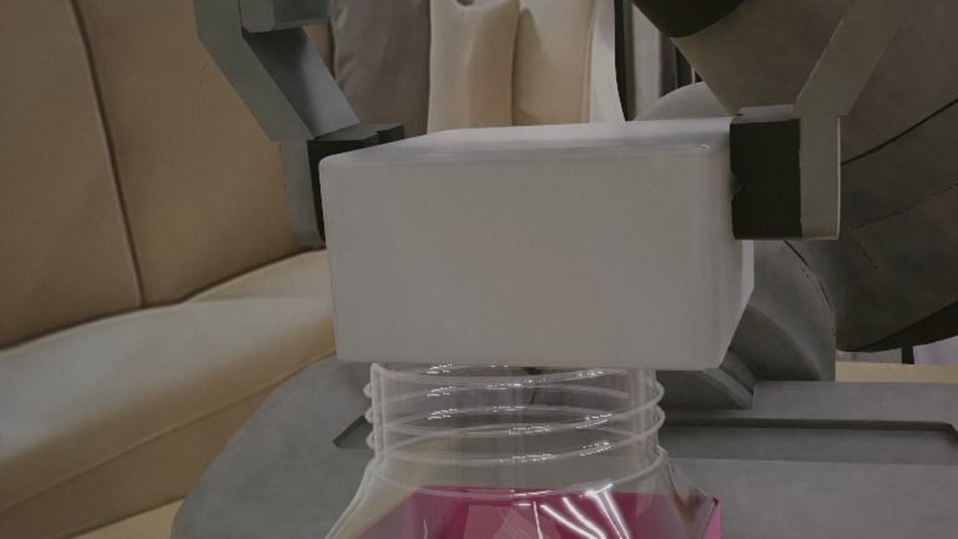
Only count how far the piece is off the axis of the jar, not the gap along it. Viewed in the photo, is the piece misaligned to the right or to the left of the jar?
Right
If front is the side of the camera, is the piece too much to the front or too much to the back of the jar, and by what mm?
Too much to the back, 10 mm.
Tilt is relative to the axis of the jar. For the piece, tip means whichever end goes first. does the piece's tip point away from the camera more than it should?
yes
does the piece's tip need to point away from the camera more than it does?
no
